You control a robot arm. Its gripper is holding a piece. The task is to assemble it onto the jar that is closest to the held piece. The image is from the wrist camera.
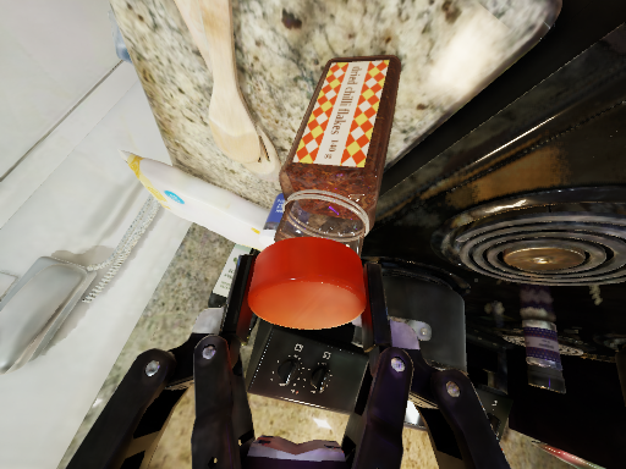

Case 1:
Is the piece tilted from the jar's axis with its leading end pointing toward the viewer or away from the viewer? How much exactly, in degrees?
Away, 21°

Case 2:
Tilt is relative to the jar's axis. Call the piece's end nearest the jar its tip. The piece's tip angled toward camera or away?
away

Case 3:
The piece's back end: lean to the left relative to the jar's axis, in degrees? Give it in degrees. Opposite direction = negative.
-12

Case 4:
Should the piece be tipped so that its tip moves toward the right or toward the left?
Its tip should move toward the right.

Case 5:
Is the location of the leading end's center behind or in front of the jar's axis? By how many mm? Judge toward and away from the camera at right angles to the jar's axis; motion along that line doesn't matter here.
Can't tell exactly from this view: somewhere between 9.0 mm in front and 1.0 mm behind. I'd look again from closer, or from another side.

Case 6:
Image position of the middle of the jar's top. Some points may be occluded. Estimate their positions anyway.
(315, 252)

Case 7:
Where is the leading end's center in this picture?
(308, 270)

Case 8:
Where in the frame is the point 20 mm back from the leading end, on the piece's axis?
(306, 305)

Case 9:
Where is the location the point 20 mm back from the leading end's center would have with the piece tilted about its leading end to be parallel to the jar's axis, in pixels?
(297, 307)

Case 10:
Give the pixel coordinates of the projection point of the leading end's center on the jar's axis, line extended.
(309, 272)

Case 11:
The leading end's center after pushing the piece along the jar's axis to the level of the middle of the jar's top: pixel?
(314, 250)
